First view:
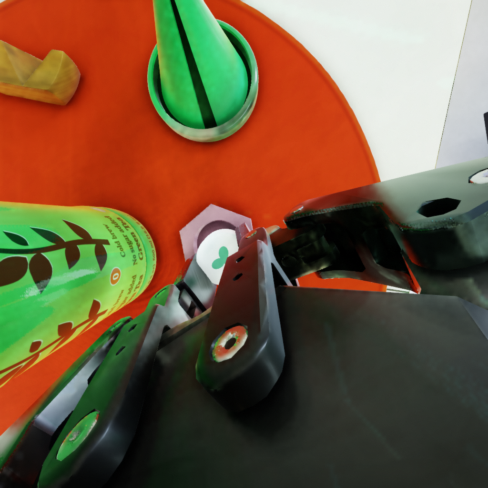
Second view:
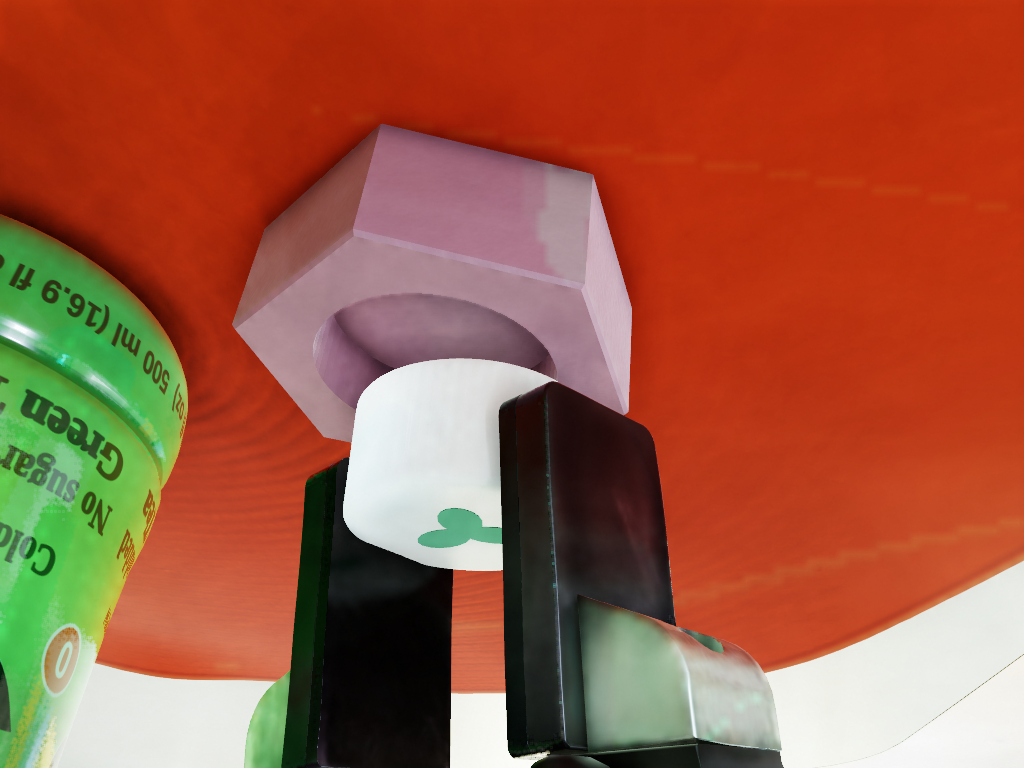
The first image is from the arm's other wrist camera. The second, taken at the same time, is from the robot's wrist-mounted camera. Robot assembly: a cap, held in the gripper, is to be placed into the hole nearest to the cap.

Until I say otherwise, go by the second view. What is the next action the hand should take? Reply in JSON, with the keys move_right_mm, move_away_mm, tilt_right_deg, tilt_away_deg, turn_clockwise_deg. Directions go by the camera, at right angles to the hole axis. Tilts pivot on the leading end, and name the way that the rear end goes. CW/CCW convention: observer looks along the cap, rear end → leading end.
{"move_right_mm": -5.9, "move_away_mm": -2.8, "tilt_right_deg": -4, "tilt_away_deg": -4, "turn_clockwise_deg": 0}

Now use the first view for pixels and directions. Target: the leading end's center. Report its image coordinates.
[225, 253]

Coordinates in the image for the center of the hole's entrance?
[218, 245]

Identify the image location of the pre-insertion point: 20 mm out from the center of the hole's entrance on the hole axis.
[213, 249]

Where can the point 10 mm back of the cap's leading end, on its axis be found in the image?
[224, 257]

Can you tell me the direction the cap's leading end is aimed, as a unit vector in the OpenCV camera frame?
[-0.01, -0.18, 0.98]

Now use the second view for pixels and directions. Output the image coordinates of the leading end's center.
[474, 416]

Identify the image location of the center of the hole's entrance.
[435, 373]

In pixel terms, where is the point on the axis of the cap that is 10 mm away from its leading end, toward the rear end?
[468, 485]

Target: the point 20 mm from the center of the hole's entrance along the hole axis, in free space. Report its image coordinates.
[410, 509]

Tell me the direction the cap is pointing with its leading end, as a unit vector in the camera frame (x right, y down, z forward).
[0.05, -0.86, 0.50]

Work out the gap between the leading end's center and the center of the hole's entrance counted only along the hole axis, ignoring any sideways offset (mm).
3.8 mm

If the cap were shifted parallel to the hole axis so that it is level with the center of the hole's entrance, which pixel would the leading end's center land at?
[477, 392]

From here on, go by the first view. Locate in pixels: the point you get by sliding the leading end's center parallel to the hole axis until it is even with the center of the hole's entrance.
[226, 252]
